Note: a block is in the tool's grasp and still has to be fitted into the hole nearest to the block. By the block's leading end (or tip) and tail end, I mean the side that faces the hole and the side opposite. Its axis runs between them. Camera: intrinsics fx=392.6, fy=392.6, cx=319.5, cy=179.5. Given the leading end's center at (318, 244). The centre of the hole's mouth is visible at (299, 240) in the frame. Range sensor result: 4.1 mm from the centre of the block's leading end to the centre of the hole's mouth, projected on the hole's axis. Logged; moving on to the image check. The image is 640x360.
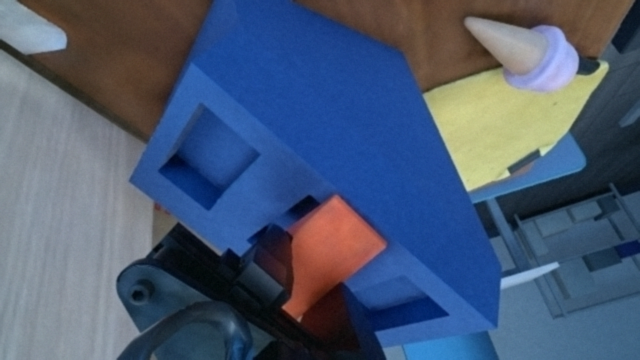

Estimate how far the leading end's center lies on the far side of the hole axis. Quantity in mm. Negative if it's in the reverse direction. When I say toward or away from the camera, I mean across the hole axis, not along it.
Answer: -10.7
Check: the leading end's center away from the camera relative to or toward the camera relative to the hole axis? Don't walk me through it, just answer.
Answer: Toward
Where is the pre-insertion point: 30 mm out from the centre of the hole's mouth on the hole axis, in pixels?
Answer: (269, 295)
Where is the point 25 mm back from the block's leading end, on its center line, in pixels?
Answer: (295, 290)
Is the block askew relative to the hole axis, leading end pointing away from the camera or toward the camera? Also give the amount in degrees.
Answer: Away, 5°
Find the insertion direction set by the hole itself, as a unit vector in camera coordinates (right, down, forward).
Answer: [0.37, -0.64, 0.67]
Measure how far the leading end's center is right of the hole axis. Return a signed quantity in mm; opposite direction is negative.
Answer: 8.6
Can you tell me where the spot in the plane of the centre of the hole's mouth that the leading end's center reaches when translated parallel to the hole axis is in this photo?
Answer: (322, 237)
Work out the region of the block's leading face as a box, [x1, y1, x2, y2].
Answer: [260, 192, 389, 284]
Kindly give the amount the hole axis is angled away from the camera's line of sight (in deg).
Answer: 57°
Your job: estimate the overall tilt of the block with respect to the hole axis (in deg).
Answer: 5°
